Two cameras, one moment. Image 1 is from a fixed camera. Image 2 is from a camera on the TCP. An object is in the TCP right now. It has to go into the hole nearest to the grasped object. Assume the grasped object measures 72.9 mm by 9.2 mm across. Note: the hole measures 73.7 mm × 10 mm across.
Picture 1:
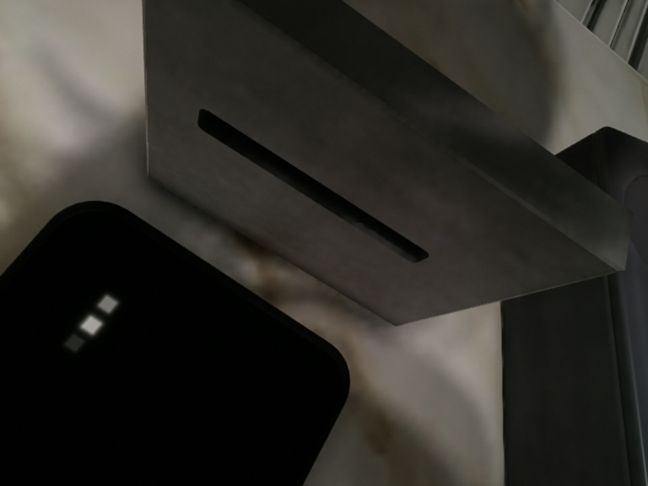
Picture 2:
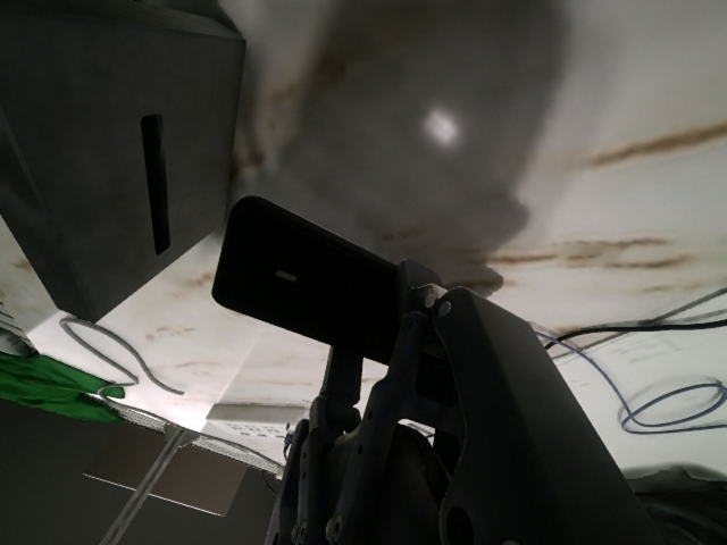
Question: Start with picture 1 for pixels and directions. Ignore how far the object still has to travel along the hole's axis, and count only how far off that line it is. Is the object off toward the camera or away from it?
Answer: toward
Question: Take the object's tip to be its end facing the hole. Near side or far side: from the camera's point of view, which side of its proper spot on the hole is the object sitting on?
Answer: Near side
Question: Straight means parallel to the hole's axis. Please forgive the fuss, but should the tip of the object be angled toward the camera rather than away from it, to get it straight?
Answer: No
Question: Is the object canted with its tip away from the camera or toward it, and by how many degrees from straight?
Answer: Tip toward the camera, 7°
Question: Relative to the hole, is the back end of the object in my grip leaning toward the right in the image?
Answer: No
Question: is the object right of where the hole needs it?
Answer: no
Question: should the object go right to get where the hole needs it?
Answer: yes
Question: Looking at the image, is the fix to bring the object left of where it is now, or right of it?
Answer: The fix is to bring it right.
